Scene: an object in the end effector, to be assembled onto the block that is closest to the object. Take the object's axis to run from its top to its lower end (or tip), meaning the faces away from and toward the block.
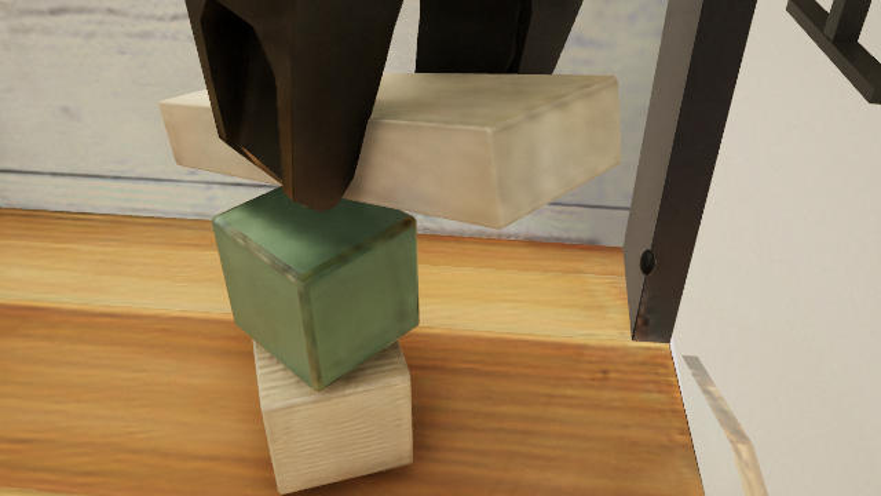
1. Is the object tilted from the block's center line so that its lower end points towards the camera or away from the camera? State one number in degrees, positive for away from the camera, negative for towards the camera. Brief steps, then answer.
If it were straight, the object would be seen about 61° from end-on
It's seen about 75° from end-on
Its top leans 75 - 61 = 14° away from the camera, so its lower end points towards the camera
So: -14
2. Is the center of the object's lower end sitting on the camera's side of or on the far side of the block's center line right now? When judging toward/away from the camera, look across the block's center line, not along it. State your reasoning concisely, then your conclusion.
Lower end at (363, 165), block at (313, 215)
Gap along the axis ≈ 12.6 mm
Pushed straight on, it lands at (367, 222)
Its miss has a component of 11.2 px towards the camera
Scale that way ≈ 2.82 px/mm
Offset = 11.2 / 2.82 = 4.0 mm
So: camera's side
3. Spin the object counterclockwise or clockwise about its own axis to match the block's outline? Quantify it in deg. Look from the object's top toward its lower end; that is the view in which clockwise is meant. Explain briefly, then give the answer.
Across its lower end, its midline runs from (298, 190) to (420, 143)
Matched to the block, that would run from (297, 190) to (421, 143)
So it's rolled about 1° counterclockwise
So: 1° clockwise
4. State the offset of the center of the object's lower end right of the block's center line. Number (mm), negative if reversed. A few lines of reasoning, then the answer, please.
Lower end at (363, 165), block at (313, 215)
Gap along the axis ≈ 12.6 mm
Pushed straight on, it lands at (367, 222)
Its miss has a component of 53.2 px right
Scale that way ≈ 5.18 px/mm
Offset = 53.2 / 5.18 = 10.3 mm
So: 10.3
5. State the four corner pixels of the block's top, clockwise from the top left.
(205, 215), (323, 162), (421, 215), (300, 283)
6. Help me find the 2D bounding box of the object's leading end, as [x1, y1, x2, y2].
[175, 129, 623, 232]
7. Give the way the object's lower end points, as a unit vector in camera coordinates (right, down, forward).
[0.14, 0.92, 0.38]
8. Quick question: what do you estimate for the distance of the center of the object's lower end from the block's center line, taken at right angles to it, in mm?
11.0
